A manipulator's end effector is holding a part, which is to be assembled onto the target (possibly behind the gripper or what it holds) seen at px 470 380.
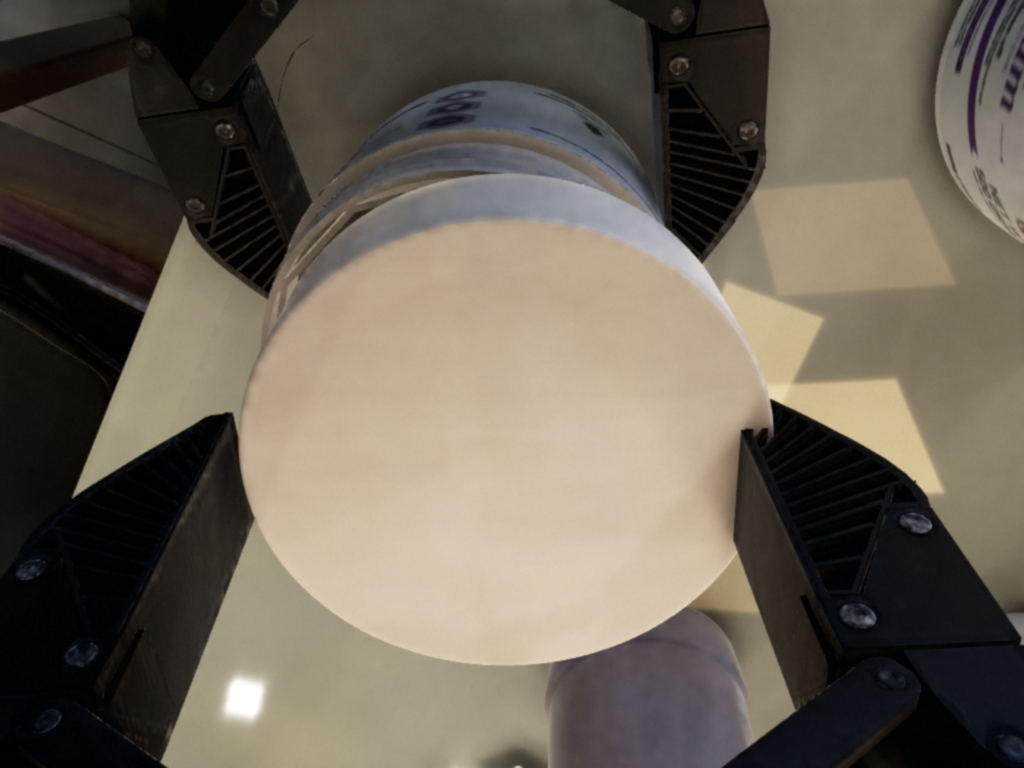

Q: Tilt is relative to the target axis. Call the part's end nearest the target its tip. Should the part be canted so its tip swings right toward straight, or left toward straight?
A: Right
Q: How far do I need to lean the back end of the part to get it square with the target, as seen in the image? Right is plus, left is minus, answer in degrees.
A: -3.8°
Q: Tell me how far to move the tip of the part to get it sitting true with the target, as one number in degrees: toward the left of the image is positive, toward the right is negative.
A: -3.8°
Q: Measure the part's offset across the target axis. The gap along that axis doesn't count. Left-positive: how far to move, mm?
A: 9 mm
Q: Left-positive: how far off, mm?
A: -9 mm
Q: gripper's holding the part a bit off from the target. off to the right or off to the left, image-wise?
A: to the right
